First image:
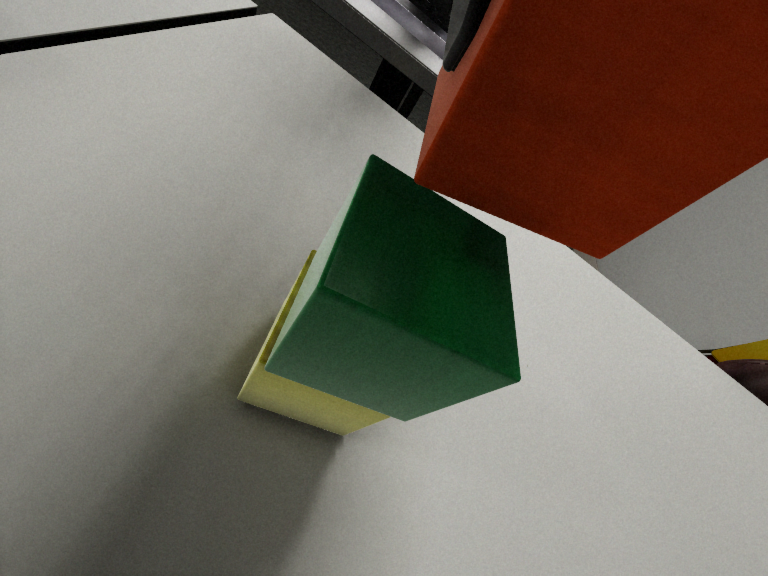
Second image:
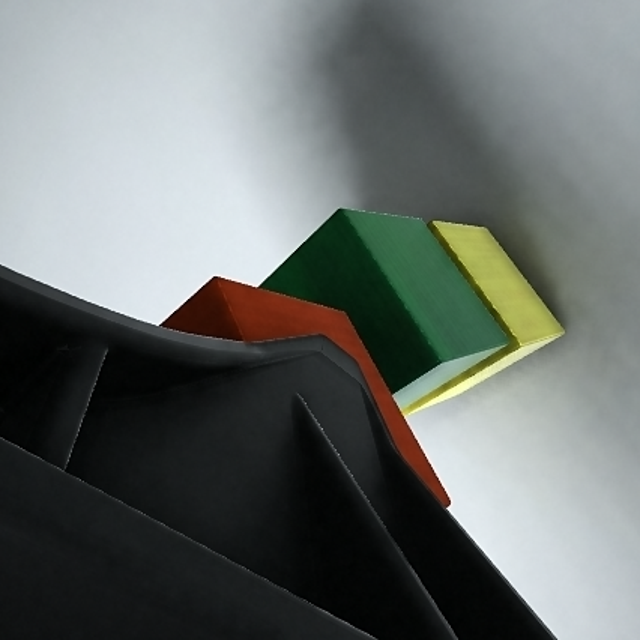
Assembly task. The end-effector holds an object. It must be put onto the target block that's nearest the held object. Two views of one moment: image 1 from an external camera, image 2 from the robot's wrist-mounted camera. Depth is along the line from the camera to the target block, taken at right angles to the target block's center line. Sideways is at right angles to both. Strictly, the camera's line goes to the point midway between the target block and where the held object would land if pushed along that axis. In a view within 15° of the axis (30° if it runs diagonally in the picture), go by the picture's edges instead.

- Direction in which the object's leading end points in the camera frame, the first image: [-0.30, 0.46, 0.83]
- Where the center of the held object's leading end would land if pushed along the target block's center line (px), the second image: (354, 432)
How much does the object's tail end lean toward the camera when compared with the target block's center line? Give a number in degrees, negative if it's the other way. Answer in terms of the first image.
10.6
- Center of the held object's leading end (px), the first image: (509, 159)
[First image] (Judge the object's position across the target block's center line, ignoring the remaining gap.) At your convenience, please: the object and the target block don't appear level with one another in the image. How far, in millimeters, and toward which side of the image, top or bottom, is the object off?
Toward the top, 4.6 mm
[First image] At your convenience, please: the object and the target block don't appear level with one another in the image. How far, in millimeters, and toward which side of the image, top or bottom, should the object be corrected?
Toward the bottom, 4.6 mm
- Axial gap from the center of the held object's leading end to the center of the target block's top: 17.9 mm
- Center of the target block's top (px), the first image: (439, 254)
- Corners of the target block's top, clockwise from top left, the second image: (235, 306), (339, 204), (443, 362), (308, 449)
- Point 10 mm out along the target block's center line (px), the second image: (302, 333)
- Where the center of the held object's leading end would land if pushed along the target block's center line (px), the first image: (466, 204)
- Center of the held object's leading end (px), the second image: (315, 447)
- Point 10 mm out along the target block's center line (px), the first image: (466, 228)
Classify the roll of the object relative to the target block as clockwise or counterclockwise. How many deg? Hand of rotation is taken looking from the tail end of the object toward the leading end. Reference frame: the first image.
Counterclockwise, 1.3°
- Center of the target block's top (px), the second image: (323, 330)
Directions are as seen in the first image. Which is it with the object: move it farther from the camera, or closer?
Move it closer to the camera, 28.9 mm.
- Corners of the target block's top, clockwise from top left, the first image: (371, 150), (507, 235), (524, 383), (315, 287)
